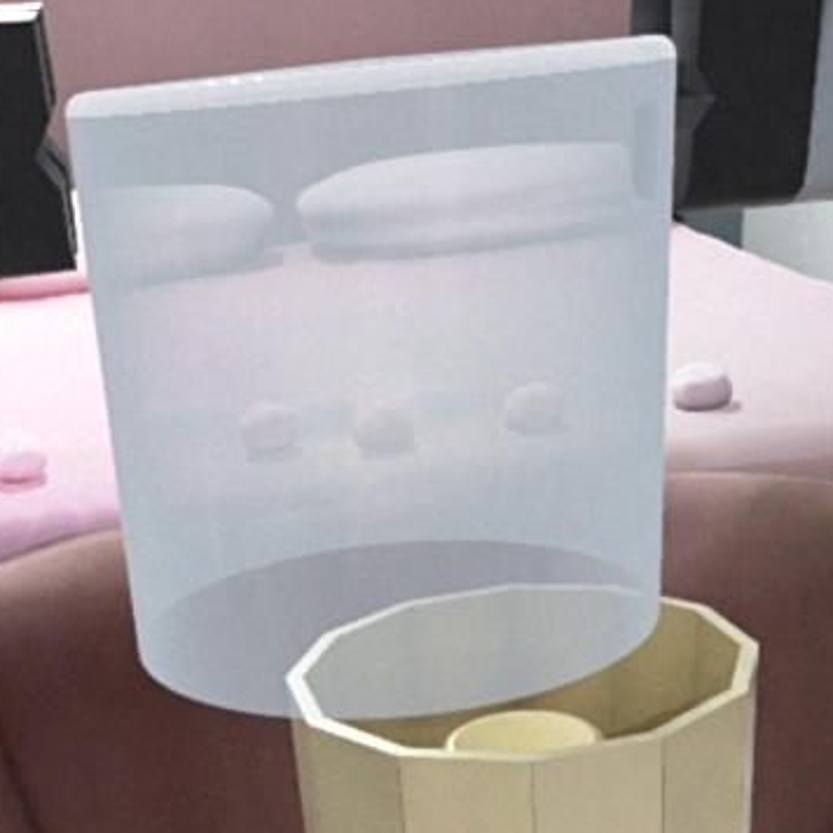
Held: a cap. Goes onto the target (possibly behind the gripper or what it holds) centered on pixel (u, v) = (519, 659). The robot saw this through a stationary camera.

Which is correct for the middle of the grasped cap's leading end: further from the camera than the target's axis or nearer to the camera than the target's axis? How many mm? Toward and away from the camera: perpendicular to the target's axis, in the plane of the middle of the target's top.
4.8 mm further
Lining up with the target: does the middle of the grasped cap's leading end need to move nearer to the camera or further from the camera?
nearer
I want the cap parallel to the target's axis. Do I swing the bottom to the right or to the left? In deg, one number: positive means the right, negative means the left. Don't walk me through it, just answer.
1
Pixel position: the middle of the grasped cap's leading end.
(396, 619)
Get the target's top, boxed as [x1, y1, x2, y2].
[291, 583, 755, 758]
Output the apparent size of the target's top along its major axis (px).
465
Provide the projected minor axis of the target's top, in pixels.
175
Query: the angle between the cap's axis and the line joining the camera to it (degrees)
71
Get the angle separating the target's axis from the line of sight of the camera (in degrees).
68
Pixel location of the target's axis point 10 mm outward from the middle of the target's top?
(514, 554)
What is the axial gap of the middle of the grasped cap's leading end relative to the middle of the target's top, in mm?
3.1
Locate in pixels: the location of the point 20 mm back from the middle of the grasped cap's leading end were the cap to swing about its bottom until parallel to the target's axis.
(378, 402)
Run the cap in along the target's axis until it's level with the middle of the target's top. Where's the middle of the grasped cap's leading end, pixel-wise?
(399, 650)
